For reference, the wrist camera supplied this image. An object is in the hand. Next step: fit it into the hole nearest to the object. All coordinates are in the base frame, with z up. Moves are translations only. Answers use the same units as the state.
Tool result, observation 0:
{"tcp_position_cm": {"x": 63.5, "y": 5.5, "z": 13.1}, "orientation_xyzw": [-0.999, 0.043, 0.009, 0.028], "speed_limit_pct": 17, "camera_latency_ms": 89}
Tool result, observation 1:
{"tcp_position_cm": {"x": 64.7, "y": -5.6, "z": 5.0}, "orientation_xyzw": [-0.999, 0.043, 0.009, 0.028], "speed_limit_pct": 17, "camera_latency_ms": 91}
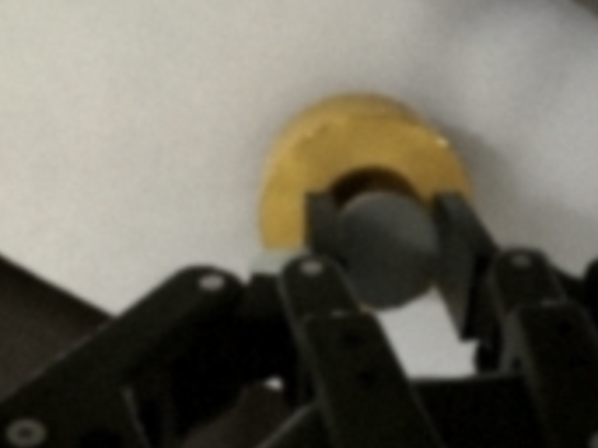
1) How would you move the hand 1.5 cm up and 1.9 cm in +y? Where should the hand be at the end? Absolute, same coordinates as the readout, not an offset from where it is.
{"x": 64.7, "y": -3.7, "z": 6.5}
